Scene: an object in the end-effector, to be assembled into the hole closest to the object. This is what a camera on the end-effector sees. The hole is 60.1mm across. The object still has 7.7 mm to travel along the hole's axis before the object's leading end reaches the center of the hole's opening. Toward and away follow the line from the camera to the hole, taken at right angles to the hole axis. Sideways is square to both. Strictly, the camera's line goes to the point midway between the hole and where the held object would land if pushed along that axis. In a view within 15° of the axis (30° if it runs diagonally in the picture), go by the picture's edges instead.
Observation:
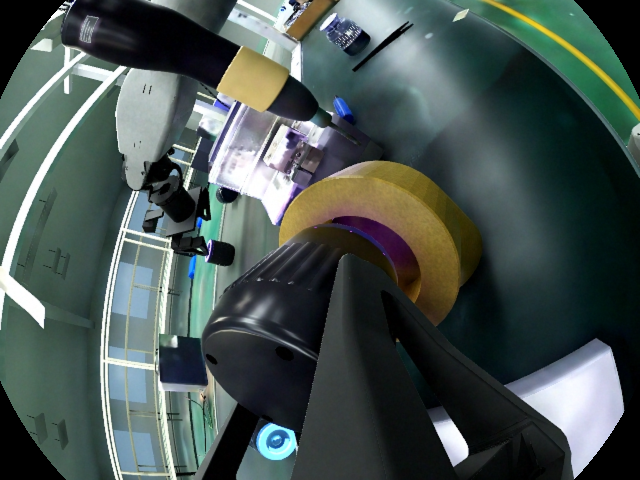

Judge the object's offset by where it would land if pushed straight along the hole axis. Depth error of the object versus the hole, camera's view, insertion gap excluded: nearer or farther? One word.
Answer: farther
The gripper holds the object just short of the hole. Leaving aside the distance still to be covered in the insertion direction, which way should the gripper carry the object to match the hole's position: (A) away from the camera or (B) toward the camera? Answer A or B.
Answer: B
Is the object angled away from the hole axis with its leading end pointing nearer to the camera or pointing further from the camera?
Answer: Further
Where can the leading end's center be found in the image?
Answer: [336, 281]
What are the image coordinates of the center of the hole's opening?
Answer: [358, 275]
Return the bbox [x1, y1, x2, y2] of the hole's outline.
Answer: [305, 215, 421, 321]
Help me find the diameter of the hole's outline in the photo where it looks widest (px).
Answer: 124
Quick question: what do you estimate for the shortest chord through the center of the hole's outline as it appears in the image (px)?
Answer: 96
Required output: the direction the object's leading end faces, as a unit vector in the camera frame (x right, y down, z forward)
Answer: [0.31, -0.35, 0.89]
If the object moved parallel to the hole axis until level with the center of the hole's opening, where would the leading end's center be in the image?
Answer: [343, 272]
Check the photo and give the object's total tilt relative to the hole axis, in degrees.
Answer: 13
